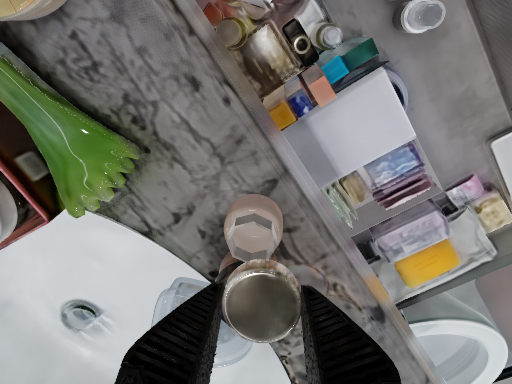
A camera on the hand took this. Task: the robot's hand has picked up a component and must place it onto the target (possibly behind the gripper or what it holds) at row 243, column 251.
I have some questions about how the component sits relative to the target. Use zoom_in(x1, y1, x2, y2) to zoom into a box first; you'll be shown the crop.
zoom_in(170, 200, 320, 350)
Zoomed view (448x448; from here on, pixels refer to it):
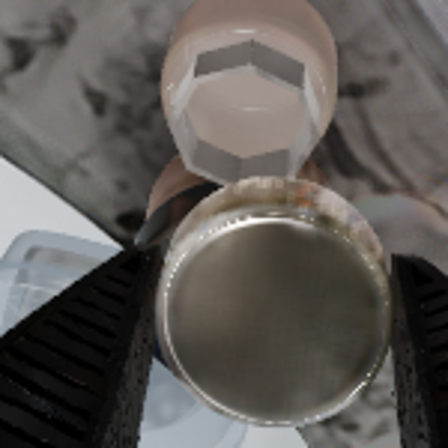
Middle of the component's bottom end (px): (275, 279)
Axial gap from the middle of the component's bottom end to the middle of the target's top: 40.2 mm
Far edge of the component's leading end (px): (265, 381)
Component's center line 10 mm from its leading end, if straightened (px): (272, 326)
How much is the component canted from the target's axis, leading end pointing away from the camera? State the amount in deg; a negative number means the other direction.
+15
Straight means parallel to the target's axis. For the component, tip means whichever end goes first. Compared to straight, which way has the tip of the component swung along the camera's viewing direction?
Away from the camera
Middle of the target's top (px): (243, 130)
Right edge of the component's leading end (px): (387, 290)
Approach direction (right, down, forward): [0.06, -0.42, 0.90]
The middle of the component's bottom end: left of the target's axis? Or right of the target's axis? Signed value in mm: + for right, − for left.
+7.8
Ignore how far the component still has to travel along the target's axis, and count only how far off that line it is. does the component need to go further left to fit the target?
yes
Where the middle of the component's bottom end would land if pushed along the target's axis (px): (284, 133)
